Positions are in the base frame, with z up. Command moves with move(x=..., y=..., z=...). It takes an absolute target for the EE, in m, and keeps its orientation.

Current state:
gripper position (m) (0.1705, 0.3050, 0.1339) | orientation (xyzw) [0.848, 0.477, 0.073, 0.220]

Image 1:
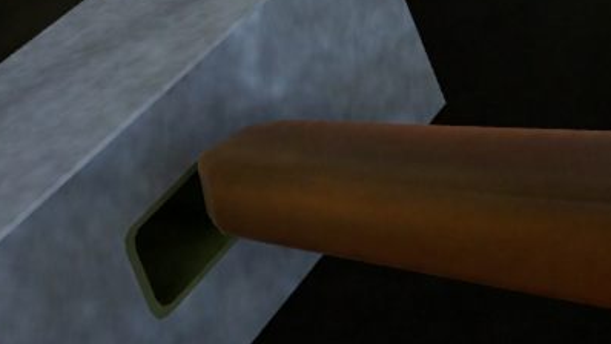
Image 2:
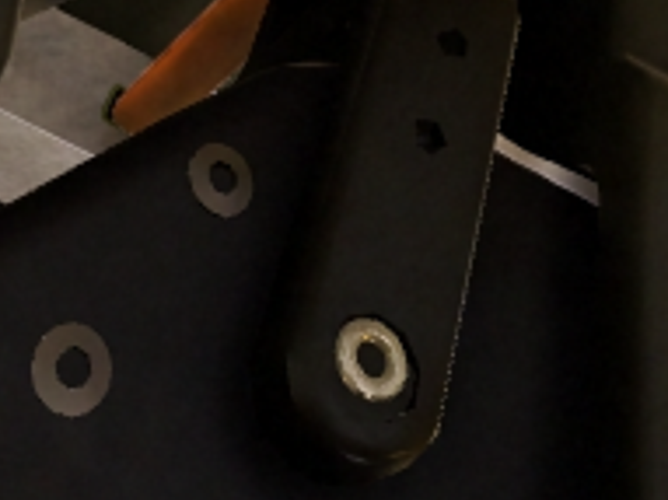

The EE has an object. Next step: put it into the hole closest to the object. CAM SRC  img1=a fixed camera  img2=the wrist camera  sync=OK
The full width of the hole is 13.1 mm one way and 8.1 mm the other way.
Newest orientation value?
[0.848, 0.477, 0.073, 0.220]
